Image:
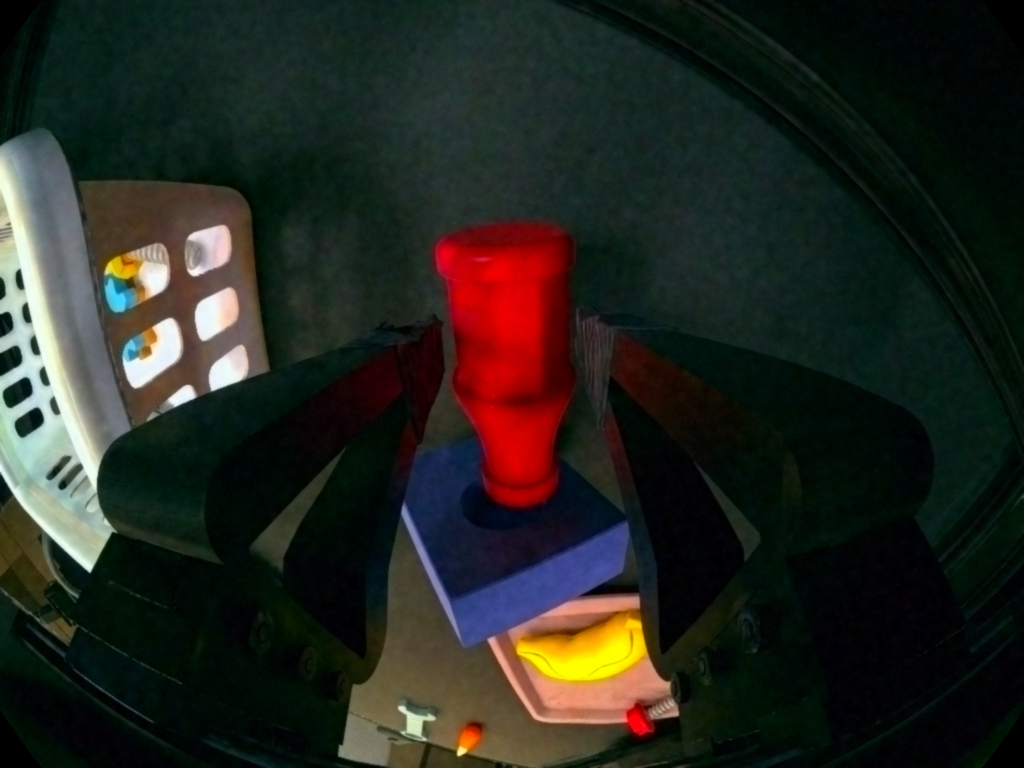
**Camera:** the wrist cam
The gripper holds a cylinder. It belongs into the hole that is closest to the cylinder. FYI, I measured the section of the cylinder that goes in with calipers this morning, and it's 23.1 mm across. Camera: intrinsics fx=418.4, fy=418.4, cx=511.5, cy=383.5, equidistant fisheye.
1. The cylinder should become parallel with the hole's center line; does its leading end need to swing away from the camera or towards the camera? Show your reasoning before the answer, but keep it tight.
If it were straight, the cylinder would be seen about 51° from end-on
It's seen about 46° from end-on
Its rear end leans 51 - 46 = 5° towards the camera, so its leading end points away from the camera
=> towards

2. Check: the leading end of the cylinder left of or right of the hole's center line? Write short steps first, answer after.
Leading end at x=521, y=482, hole at x=502, y=499
Gap along the axis ≈ 6.9 mm
Pushed straight in, it lands at x=522, y=498
Its miss has a component of 19.9 px right
Scale that way ≈ 3.1 px/mm
Offset = 19.9 / 3.1 = 6.4 mm
=> right

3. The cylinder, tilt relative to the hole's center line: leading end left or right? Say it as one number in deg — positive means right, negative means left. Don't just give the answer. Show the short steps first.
Leading end at x=521, y=482
50 mm back along its center line: x=511, y=334
If it were straight, that would be at x=510, y=328
The difference has a component of 0.1 px right
At about 3.98 px/mm, that's 0.1 / 3.98 = 0.0 mm
Its rear end leans asin(0.0 / 50) = 0° that way
=> 0

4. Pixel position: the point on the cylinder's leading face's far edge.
x=518, y=458

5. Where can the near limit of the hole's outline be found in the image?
x=504, y=529

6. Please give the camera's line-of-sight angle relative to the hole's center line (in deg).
49°

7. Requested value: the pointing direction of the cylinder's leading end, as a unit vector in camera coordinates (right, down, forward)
[0.06, 0.86, 0.51]

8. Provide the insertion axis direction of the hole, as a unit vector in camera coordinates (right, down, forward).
[0.07, 0.90, 0.43]

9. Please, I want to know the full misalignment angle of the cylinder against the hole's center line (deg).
5°
